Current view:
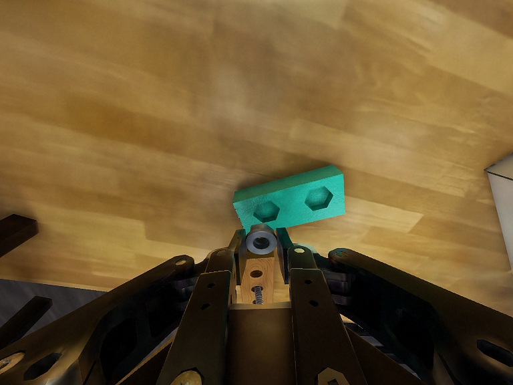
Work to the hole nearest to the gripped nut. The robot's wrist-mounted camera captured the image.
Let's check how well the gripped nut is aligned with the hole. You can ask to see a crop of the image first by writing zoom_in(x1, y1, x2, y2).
zoom_in(210, 170, 310, 270)
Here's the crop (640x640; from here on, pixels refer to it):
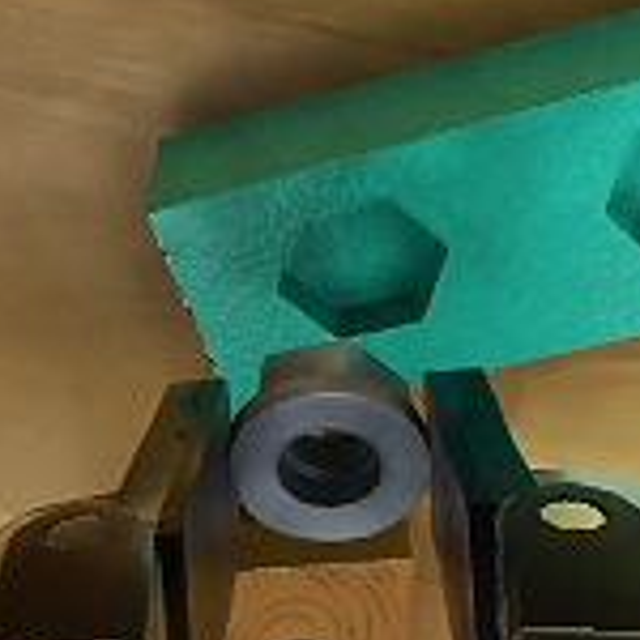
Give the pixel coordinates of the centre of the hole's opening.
(360, 270)
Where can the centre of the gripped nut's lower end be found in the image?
(326, 399)
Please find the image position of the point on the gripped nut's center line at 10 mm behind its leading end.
(328, 458)
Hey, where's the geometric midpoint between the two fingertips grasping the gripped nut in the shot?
(330, 451)
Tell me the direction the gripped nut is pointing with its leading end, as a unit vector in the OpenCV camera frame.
[0.00, -0.48, 0.88]
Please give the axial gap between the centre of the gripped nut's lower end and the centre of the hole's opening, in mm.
17.6 mm
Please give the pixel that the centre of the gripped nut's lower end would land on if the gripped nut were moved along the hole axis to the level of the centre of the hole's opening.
(322, 311)
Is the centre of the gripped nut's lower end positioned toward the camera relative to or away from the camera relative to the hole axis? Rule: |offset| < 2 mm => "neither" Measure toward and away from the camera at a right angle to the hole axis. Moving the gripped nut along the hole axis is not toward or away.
Away
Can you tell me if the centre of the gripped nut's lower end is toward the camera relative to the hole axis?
No
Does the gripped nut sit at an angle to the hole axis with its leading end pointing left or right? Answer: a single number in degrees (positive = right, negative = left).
+1
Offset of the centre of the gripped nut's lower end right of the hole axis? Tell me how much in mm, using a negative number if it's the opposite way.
-5.8
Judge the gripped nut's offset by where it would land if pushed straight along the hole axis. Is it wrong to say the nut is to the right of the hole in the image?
Yes
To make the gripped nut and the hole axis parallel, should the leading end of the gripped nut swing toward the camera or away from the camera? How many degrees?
Toward, 1°
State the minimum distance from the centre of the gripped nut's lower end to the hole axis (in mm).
8.8 mm
